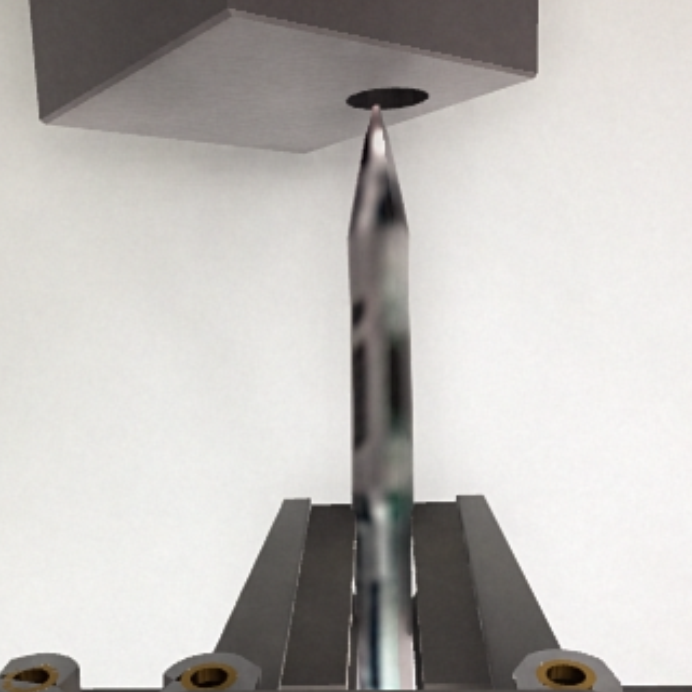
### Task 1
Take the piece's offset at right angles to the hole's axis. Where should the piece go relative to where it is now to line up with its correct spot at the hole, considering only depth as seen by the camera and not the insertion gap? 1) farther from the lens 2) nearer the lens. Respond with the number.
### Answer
2
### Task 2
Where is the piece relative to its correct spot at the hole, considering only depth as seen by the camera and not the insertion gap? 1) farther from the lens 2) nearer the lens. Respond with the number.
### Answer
1
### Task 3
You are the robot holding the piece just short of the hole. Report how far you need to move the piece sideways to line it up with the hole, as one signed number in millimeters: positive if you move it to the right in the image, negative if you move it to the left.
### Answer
+2 mm
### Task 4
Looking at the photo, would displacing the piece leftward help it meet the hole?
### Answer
No
